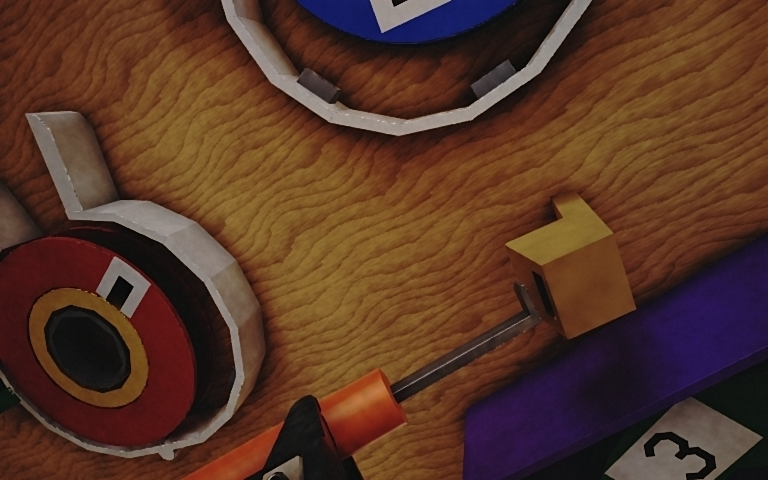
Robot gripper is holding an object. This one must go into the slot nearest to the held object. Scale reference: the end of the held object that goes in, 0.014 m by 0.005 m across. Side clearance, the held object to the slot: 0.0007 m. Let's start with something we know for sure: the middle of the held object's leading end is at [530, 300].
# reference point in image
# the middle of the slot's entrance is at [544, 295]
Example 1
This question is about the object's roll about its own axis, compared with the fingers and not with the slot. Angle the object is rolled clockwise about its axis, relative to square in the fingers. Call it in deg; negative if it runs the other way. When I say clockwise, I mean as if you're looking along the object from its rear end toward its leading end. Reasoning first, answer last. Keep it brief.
Across its leading end, its midline runs from [521, 281] to [538, 319]
Square in the fingers, that would run from [522, 282] to [537, 317]
So it's rolled about 7° counterclockwise
=> -7
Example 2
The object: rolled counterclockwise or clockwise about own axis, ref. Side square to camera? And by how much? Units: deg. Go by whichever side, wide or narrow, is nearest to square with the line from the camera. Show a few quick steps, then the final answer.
Across its leading end, its midline runs from [521, 281] to [538, 319]
Square to the camera, that would run from [517, 280] to [543, 320]
So it's rolled about 30° clockwise
=> Clockwise, 30°
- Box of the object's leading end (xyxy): [517, 278, 542, 322]
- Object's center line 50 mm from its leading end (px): [386, 382]
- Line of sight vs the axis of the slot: 74°
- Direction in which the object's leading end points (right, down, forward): [0.87, -0.48, 0.04]
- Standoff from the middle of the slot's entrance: 5.0 mm
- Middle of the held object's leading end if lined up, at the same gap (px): [529, 301]
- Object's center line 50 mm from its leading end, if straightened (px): [379, 367]
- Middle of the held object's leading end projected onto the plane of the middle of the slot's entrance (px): [545, 293]
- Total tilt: 5°
